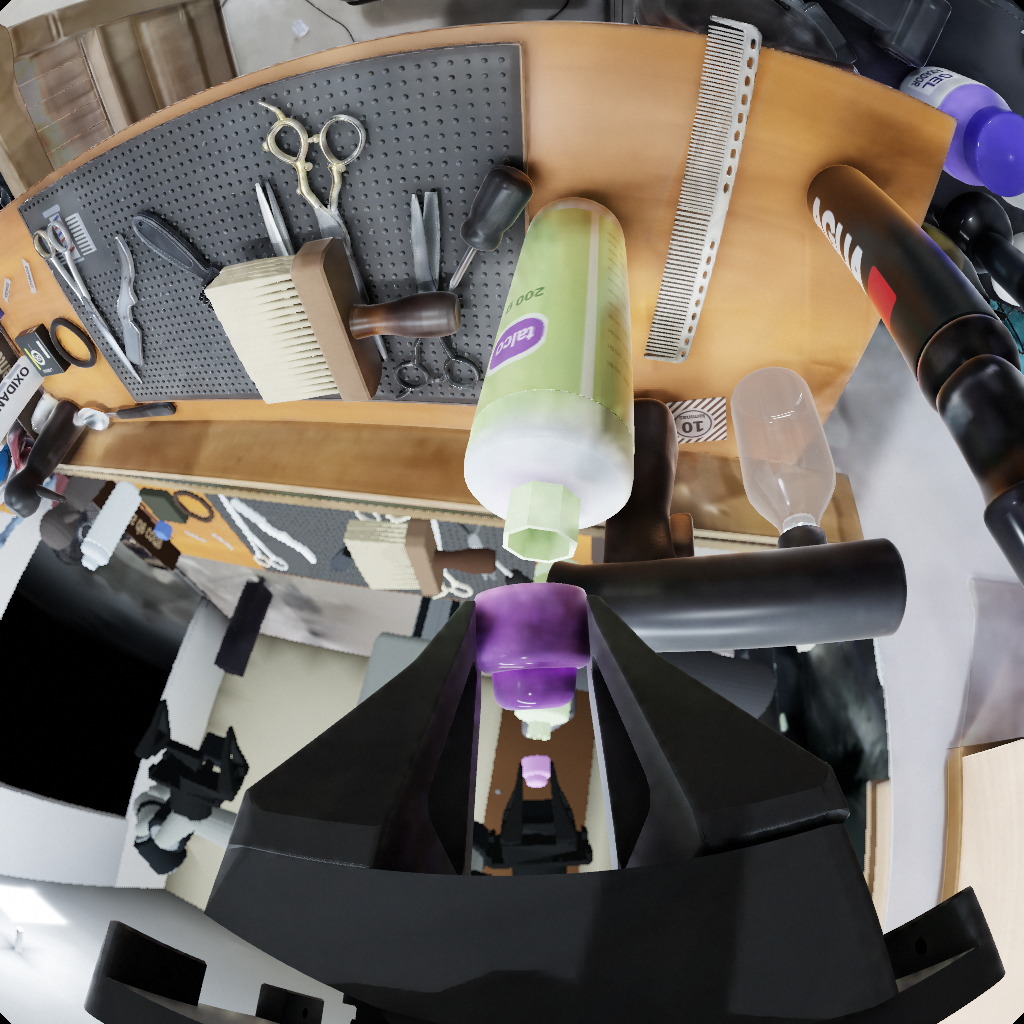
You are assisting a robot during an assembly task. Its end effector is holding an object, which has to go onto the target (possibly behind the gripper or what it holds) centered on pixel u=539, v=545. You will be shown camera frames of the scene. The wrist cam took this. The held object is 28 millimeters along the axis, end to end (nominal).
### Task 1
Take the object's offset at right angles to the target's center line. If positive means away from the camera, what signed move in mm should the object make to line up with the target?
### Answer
+12.1 mm

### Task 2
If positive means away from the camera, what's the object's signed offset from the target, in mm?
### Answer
-12.1 mm

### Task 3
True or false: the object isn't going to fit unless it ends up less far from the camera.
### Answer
False

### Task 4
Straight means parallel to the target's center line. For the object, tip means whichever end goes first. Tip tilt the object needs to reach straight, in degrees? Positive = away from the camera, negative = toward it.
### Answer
+10°

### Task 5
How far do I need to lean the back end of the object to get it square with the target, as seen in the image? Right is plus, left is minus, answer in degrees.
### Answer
-11°

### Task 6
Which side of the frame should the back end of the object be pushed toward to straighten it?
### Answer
Left

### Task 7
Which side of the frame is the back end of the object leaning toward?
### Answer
Right
